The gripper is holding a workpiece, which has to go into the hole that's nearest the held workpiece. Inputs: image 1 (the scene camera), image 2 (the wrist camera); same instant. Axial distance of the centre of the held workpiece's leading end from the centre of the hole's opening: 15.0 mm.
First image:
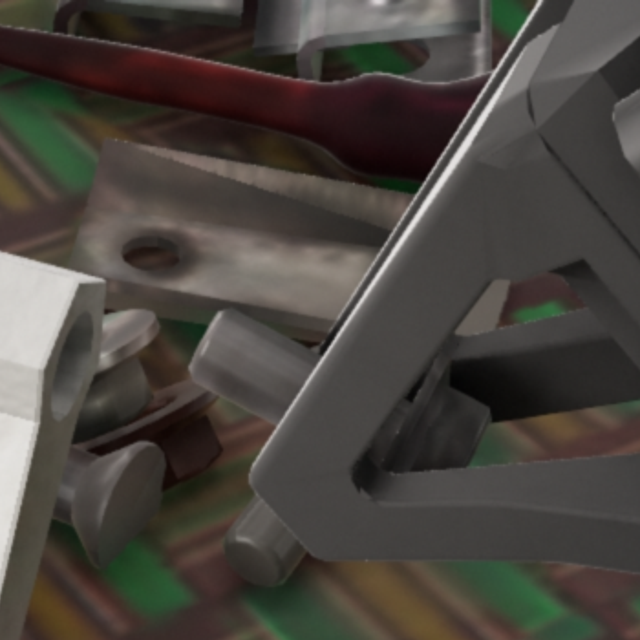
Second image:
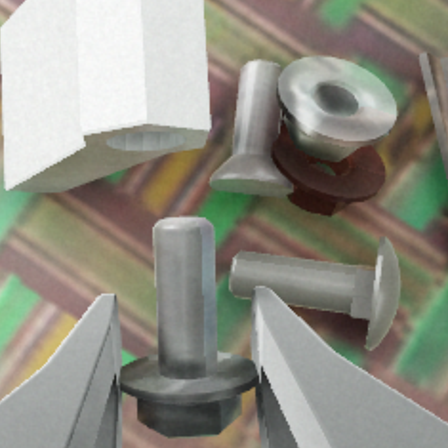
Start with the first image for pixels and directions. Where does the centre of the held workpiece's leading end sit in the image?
(203, 340)
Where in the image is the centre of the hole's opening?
(72, 366)
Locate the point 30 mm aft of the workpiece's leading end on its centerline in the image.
(418, 453)
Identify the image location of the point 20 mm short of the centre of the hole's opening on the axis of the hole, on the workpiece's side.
(223, 407)
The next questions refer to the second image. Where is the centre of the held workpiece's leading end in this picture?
(183, 219)
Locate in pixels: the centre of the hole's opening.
(146, 141)
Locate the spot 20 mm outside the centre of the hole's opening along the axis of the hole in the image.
(152, 253)
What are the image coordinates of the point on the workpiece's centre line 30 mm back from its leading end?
(189, 389)
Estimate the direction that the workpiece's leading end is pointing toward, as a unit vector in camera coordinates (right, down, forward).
[-0.03, -0.99, -0.15]
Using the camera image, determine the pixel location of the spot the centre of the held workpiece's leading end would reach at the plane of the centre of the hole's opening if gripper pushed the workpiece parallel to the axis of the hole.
(178, 133)
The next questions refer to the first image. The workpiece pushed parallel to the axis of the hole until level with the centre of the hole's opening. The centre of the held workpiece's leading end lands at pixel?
(90, 309)
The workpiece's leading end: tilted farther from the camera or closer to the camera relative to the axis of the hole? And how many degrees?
closer, 9 deg
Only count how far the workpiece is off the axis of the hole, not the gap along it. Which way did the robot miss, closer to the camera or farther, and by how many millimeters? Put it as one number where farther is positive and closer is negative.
+1 mm
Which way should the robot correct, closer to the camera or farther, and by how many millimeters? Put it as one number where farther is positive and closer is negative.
-1 mm
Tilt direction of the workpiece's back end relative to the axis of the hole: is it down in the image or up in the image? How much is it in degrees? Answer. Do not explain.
down, 13 deg
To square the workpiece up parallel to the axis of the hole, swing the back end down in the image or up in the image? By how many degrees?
up, 13 deg
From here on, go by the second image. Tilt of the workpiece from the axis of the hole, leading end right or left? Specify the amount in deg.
right, 1 deg
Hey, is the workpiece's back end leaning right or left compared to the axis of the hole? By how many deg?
left, 1 deg
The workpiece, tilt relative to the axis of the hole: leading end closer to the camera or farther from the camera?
closer
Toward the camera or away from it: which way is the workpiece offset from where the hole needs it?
Toward
